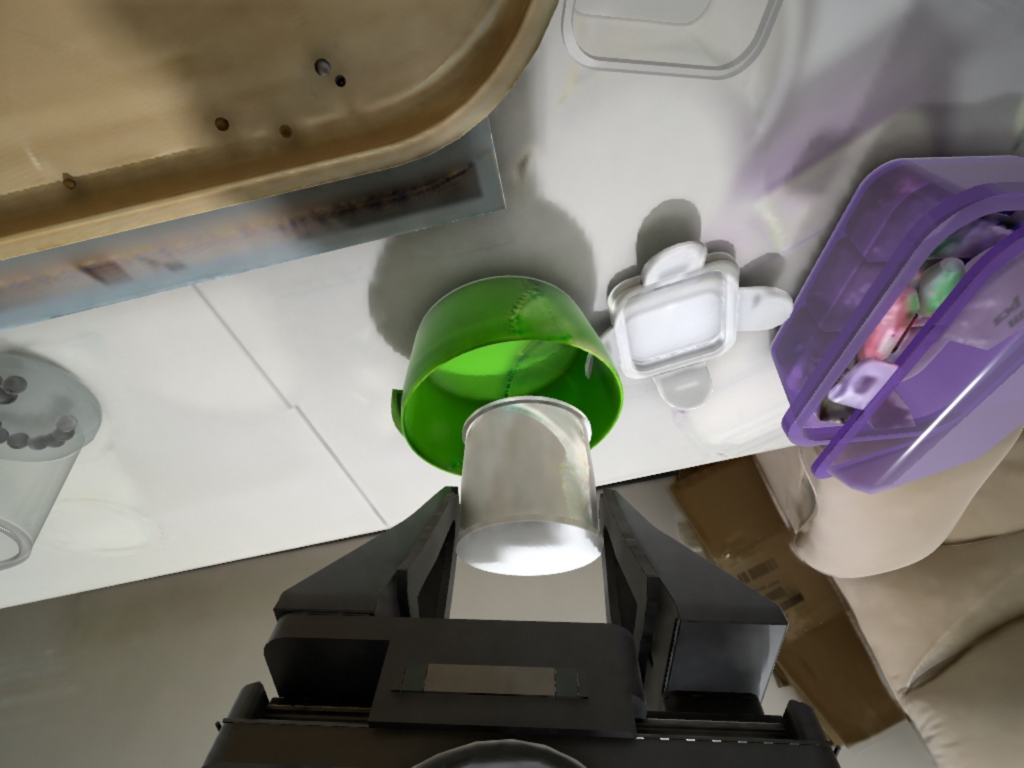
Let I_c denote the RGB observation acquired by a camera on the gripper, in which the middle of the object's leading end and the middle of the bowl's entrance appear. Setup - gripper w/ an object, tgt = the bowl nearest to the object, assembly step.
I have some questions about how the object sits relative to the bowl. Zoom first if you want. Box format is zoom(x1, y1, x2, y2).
zoom(230, 140, 740, 650)
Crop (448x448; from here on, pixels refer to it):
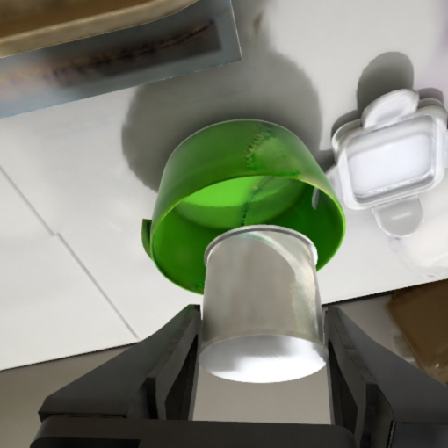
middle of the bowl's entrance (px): [249, 245]
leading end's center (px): [260, 257]
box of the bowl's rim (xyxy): [153, 176, 343, 297]
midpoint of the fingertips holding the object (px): [263, 317]
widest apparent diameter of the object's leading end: 113 px
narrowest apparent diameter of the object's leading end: 61 px
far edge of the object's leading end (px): [265, 285]
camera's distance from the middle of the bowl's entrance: 23.6 cm
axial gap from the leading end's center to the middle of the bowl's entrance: 25.4 mm
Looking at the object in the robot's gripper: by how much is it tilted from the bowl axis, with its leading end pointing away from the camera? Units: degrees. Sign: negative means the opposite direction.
-3
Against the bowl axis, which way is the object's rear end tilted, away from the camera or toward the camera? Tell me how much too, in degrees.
3° away
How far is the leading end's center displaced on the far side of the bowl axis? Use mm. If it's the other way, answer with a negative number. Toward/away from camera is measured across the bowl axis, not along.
-23.2
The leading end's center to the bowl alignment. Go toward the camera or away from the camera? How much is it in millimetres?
23.2 mm away
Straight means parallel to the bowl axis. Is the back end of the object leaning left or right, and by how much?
Left, 8°
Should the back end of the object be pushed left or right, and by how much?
Right, 8°
